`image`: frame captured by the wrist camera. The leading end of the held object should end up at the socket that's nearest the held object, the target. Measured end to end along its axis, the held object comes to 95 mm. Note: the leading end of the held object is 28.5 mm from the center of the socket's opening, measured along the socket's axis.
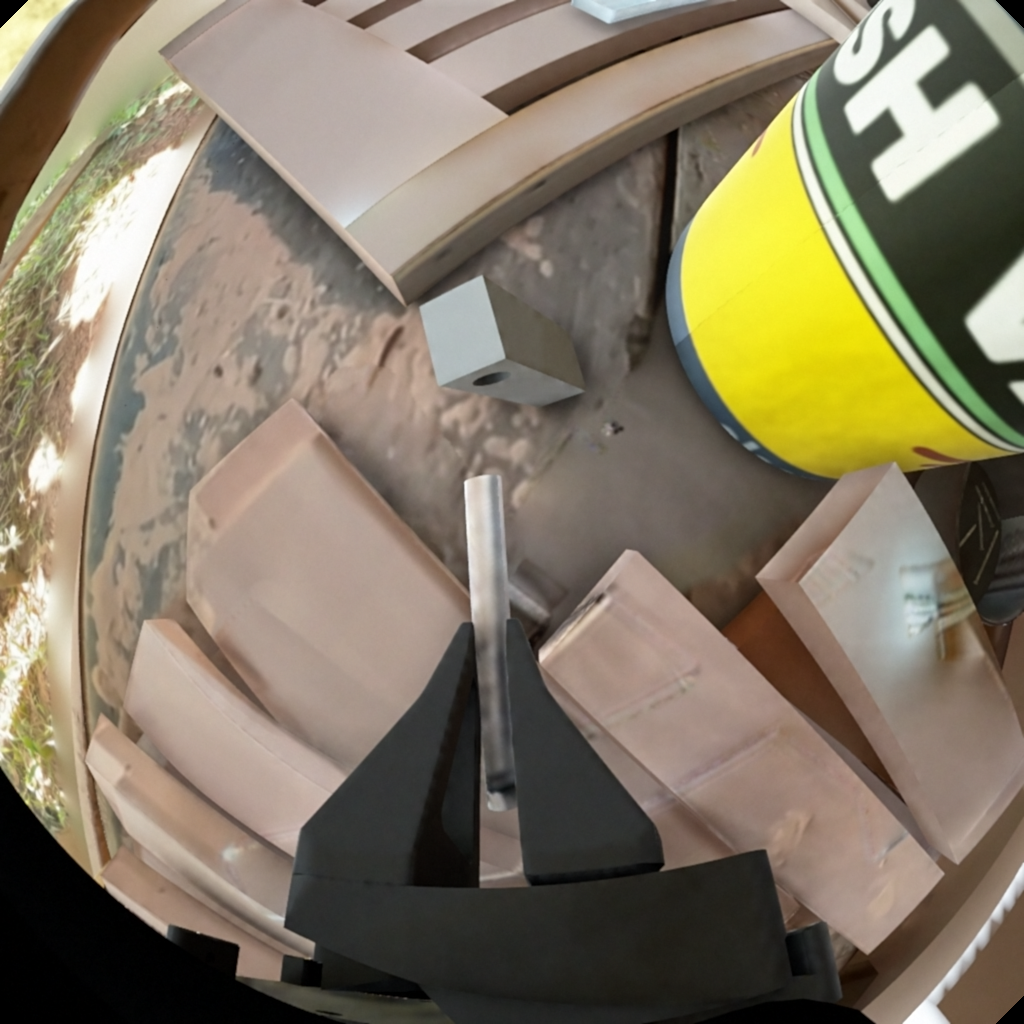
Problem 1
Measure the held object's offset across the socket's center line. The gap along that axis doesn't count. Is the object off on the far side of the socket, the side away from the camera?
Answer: No
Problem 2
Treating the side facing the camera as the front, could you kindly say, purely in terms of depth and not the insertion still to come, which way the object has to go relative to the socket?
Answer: Toward the back
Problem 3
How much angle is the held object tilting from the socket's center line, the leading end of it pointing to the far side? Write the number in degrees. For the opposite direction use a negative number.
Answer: 12
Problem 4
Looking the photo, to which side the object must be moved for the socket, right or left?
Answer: Right
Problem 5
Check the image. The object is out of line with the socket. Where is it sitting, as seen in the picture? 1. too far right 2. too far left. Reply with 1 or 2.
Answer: 2
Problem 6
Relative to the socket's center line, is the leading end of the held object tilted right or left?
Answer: right
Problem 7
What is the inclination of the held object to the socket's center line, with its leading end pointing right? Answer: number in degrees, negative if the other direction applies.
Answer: 10
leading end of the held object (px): [482, 477]
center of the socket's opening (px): [491, 378]
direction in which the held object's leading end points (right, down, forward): [-0.07, -0.98, 0.20]
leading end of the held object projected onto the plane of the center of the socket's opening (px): [459, 385]
